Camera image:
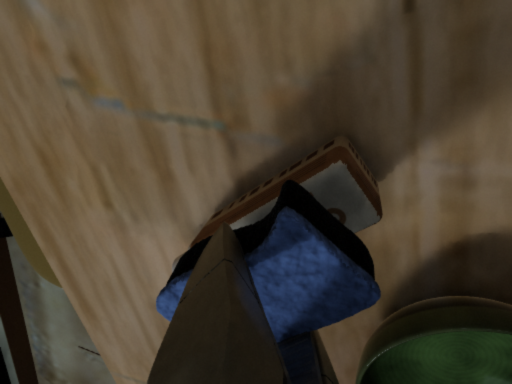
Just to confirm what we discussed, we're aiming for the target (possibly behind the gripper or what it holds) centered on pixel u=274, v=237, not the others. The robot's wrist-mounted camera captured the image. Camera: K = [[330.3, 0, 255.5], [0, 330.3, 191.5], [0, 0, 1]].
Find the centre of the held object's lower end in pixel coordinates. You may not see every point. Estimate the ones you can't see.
(266, 254)

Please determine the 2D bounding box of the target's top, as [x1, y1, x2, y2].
[189, 163, 380, 292]

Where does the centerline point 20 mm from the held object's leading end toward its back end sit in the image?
(263, 274)

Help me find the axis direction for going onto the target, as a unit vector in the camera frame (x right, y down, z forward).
[0.25, -0.44, 0.86]

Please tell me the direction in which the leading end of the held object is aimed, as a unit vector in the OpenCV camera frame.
[0.14, -0.44, 0.89]

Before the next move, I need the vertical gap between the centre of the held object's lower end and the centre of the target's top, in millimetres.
34 mm

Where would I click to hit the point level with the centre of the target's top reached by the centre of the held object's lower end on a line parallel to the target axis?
(277, 227)

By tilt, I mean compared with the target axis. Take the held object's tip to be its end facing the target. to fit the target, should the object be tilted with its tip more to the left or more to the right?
right

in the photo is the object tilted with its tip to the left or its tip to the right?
left

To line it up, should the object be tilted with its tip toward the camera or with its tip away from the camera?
Tilt it 2.0° with its tip toward the camera.

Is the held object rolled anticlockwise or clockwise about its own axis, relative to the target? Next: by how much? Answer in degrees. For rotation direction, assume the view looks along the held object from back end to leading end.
anticlockwise, 7.1°

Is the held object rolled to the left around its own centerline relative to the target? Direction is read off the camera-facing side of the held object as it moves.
yes

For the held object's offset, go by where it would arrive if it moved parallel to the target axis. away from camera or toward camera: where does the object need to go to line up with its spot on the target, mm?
away from camera, 10 mm

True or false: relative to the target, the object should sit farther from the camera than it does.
True
